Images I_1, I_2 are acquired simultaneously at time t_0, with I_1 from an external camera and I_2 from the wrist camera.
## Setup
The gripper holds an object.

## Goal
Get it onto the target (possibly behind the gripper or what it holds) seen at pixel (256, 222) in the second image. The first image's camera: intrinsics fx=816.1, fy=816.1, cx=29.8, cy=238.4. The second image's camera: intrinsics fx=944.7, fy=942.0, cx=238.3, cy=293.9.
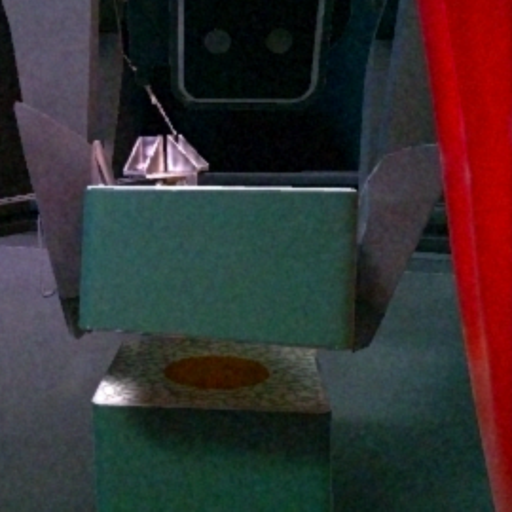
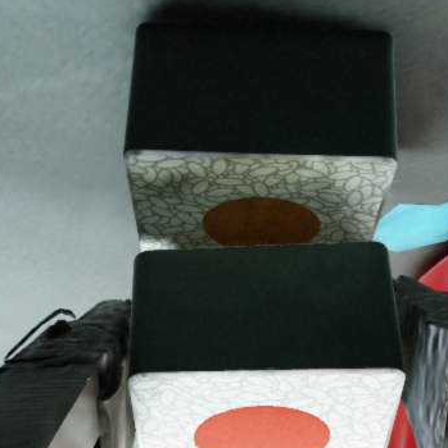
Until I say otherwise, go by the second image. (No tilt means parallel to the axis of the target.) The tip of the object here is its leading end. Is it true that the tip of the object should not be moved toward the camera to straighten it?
No
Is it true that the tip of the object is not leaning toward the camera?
Yes
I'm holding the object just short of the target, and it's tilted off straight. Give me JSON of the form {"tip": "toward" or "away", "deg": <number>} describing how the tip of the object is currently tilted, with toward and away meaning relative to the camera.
{"tip": "away", "deg": 11}
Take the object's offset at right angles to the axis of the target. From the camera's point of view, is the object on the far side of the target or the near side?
The far side
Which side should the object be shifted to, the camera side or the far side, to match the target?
The camera side, 12.5 mm.
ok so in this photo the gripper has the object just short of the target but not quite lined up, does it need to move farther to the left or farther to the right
farther to the left
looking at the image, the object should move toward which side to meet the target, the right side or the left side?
the left side
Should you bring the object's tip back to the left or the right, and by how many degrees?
The right, 4°
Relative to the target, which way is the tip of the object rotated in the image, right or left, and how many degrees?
Left, 4 degrees
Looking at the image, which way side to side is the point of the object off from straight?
Left
